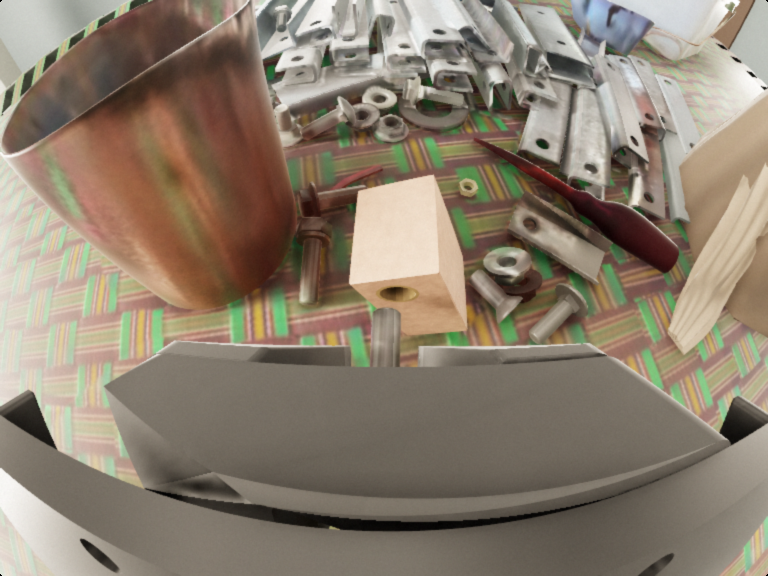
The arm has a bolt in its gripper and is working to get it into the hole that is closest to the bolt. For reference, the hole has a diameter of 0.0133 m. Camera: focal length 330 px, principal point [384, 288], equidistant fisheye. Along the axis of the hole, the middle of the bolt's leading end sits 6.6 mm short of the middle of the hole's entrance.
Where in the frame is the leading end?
[386, 310]
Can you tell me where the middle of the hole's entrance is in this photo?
[397, 294]
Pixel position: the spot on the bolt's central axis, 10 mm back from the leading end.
[385, 338]
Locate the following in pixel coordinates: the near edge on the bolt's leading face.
[386, 306]
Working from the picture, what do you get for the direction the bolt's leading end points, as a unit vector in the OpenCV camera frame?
[0.03, -0.93, 0.37]
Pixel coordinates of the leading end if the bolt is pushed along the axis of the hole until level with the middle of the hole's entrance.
[387, 293]
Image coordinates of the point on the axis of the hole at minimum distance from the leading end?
[397, 311]
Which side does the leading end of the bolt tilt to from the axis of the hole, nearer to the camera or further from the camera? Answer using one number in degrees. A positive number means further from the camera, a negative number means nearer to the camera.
-2
